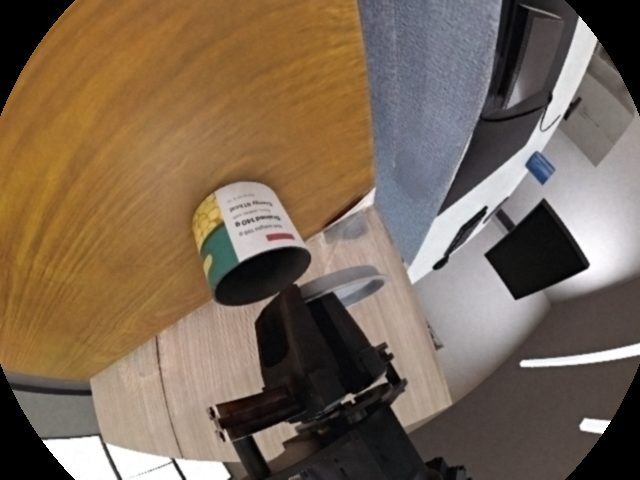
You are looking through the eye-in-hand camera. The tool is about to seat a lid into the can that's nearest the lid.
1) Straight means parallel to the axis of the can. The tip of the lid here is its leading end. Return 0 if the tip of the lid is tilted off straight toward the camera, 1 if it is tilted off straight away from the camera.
0
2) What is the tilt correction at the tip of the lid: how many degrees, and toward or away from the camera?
2° away from the camera
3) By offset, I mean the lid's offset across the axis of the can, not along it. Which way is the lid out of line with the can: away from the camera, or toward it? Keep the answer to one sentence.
It is out of line toward the camera.
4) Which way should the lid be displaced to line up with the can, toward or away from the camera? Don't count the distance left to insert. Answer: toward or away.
away
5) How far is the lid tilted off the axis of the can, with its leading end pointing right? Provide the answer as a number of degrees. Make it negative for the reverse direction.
10
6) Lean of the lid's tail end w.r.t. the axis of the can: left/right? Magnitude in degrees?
10 degrees left
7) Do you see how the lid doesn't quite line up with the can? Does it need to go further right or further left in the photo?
It needs to go further left.
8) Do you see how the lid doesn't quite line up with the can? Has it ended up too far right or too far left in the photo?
It's ended up too far right.
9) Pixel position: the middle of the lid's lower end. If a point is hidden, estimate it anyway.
[328, 290]
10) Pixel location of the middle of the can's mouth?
[263, 280]
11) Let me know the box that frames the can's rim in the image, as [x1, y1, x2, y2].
[214, 248, 308, 305]
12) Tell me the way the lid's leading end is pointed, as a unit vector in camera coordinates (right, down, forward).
[-0.33, -0.84, 0.43]
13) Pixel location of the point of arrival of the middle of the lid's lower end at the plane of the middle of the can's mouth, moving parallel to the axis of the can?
[307, 255]
